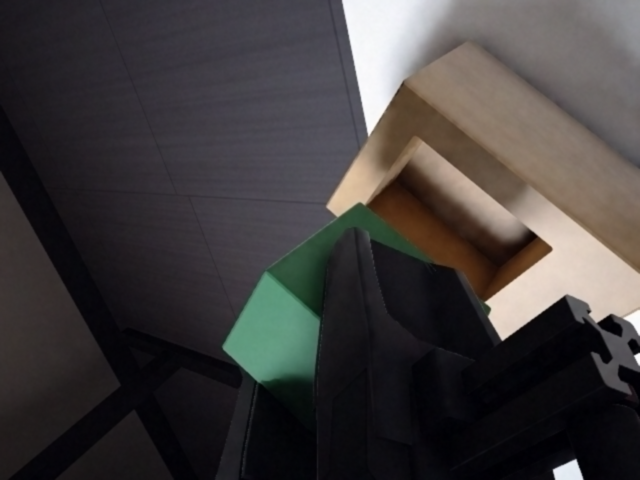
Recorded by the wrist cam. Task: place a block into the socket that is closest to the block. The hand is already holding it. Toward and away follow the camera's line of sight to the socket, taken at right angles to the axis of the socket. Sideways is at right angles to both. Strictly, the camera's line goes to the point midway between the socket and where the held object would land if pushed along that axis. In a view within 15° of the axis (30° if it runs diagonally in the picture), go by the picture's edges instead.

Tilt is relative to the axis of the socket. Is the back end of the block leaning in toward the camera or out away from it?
toward
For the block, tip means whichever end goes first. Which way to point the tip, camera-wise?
Toward the camera.
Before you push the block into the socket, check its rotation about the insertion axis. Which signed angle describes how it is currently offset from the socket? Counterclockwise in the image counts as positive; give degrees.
+2.7°
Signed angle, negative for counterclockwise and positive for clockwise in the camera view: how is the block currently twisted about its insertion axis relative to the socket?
-2.7°
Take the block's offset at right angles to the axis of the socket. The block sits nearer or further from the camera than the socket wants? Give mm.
Further, 4.5 mm.
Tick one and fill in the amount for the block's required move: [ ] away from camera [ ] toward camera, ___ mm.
Toward camera, 4.5 mm
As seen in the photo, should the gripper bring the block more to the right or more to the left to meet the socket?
It should bring it more to the right.
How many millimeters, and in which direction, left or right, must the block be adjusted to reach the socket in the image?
0.7 mm, right
